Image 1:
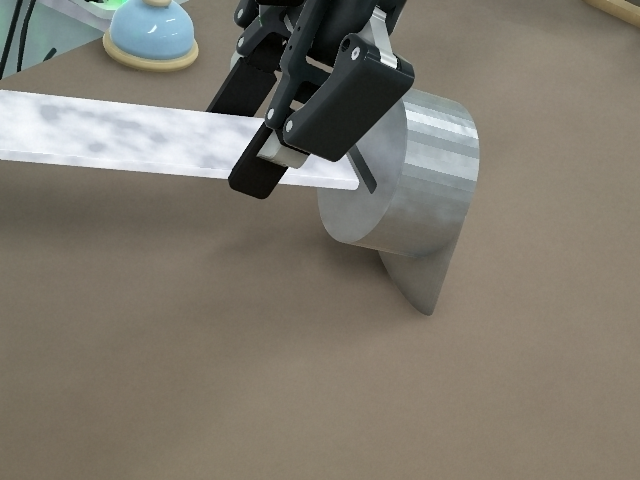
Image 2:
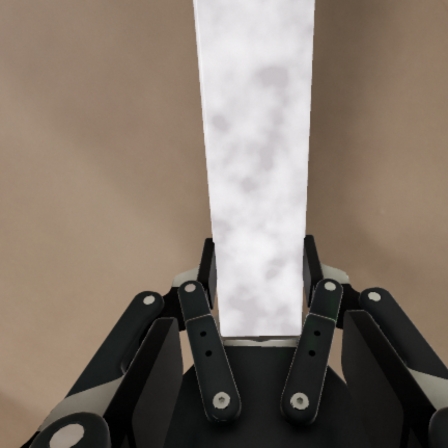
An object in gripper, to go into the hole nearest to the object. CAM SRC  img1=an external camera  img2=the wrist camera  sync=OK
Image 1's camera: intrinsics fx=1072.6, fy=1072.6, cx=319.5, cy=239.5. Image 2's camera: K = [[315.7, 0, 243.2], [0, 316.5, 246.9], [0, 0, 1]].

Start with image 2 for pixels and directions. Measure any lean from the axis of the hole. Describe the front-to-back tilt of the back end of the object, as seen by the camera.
Leaning away from the camera
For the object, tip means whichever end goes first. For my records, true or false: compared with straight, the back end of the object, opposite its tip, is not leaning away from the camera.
False
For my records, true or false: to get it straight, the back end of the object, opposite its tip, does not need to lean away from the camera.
True
